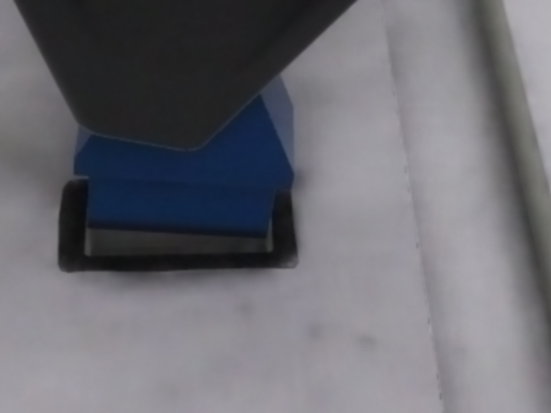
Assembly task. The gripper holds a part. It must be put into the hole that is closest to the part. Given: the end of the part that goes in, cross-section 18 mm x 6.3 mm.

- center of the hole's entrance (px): [179, 226]
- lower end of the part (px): [179, 209]
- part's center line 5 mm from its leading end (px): [183, 178]
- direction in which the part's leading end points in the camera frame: [-0.20, 0.67, 0.71]
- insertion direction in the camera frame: [-0.13, 0.67, 0.73]
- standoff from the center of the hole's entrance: 2.2 mm
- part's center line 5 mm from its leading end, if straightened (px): [179, 178]
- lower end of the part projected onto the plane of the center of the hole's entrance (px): [179, 222]
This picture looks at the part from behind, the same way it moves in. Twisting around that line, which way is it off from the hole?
Clockwise.
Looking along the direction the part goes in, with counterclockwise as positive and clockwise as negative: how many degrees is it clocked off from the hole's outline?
-3°
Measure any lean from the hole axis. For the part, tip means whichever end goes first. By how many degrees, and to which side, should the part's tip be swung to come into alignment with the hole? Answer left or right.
4 degrees, right
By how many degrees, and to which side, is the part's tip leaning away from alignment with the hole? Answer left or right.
4 degrees, left
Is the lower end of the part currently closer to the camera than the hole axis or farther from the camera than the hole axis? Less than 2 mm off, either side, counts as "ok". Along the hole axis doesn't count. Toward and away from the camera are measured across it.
ok
